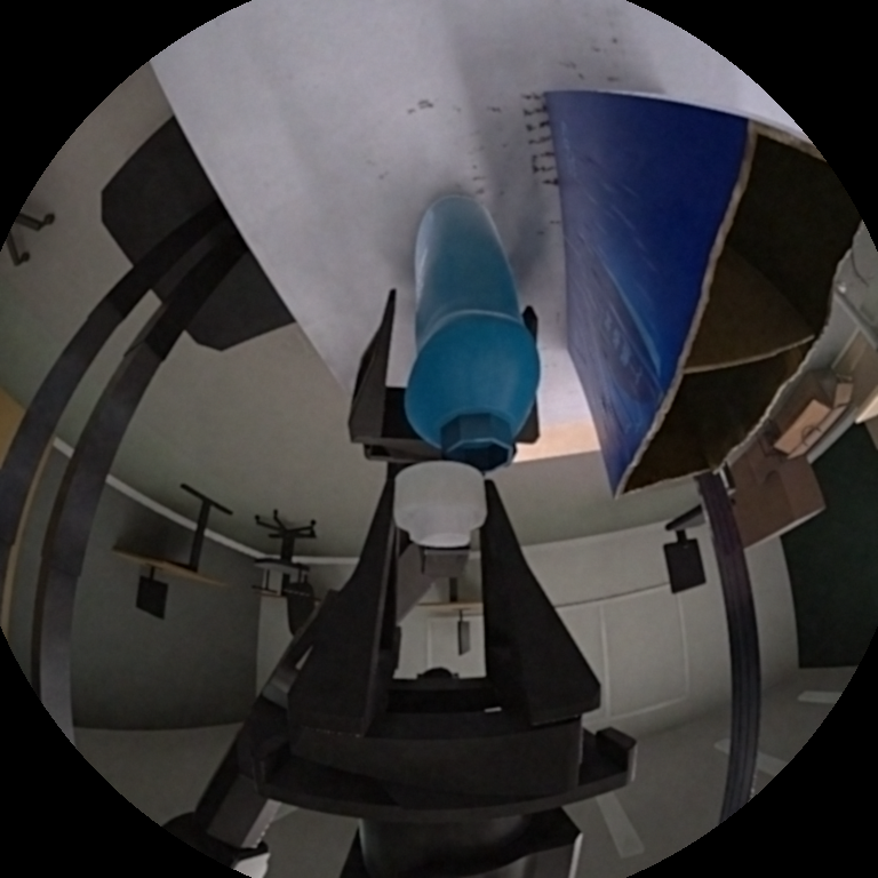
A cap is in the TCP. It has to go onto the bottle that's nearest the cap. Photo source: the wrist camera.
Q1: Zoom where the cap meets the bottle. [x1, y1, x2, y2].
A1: [300, 340, 530, 570]
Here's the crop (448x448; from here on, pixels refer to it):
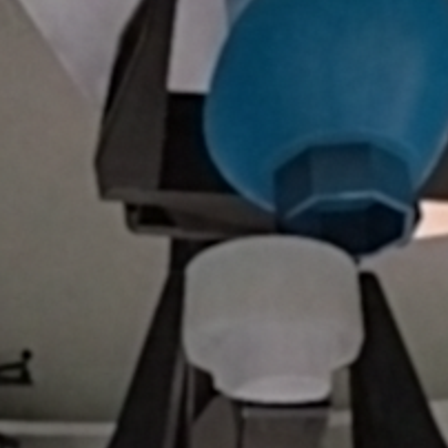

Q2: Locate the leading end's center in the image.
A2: (271, 279)

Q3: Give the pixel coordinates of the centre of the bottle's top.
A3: (345, 230)

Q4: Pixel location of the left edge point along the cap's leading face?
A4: (187, 282)

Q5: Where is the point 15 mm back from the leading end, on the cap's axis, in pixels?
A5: (273, 356)

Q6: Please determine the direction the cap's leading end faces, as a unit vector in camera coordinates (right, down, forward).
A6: [-0.01, -0.83, 0.56]

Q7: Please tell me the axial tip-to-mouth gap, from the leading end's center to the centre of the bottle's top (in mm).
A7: 6

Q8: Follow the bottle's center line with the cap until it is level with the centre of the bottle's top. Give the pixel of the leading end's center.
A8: (271, 249)

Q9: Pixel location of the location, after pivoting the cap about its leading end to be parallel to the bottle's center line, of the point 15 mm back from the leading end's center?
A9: (273, 357)

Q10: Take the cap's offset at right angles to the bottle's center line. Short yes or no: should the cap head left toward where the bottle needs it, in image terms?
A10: No

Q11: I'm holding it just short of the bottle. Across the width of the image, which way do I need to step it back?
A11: To the right.

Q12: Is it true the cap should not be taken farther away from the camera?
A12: Yes

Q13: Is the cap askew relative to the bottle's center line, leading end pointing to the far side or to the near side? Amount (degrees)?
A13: 1° to the far side
